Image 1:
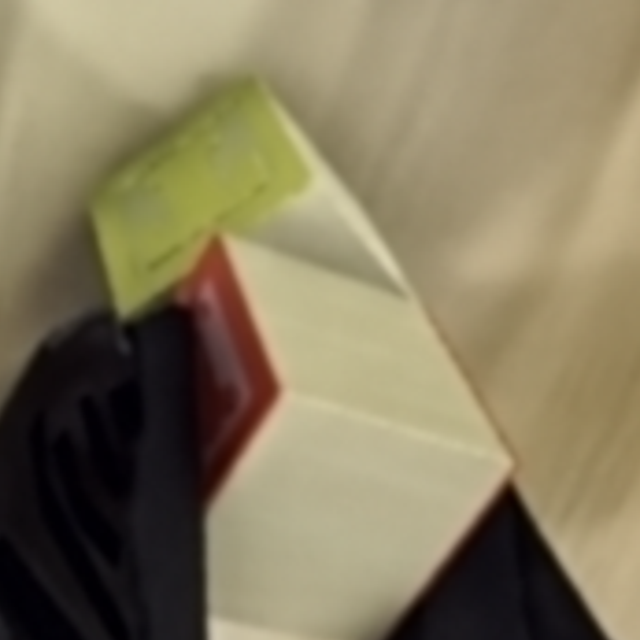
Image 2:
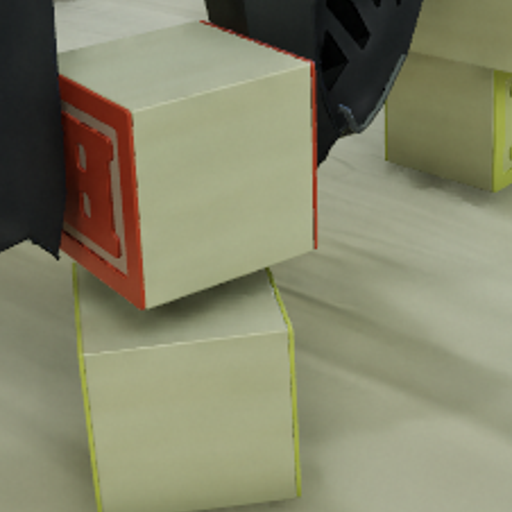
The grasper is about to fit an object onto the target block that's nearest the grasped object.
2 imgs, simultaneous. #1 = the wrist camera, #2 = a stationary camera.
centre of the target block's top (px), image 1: (282, 321)
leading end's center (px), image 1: (265, 361)
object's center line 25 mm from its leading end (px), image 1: (322, 507)
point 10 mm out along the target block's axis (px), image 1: (304, 371)
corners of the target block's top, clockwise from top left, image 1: (118, 318), (314, 177), (433, 325), (254, 448)
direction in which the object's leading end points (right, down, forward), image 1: [-0.22, -0.49, 0.84]
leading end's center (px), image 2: (178, 244)
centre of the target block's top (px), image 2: (175, 292)
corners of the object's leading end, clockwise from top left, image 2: (45, 239), (208, 188), (318, 250), (142, 312)
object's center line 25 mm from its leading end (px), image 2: (169, 86)
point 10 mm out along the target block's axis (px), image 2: (169, 232)
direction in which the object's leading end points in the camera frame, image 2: [0.06, 0.93, 0.37]
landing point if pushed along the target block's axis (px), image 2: (181, 279)
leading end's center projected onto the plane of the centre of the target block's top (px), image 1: (252, 331)
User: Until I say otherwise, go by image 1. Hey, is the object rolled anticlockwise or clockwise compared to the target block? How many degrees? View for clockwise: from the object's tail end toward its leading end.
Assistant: anticlockwise, 26°
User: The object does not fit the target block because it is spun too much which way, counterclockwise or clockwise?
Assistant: counterclockwise
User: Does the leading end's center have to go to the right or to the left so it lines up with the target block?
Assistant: right
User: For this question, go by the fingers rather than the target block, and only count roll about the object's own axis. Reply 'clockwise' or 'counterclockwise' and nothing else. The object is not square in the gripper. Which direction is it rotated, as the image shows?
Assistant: counterclockwise
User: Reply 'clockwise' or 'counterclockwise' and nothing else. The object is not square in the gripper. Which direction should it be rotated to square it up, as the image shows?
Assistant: clockwise
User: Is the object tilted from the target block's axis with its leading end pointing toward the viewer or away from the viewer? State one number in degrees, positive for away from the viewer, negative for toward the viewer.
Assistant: 1
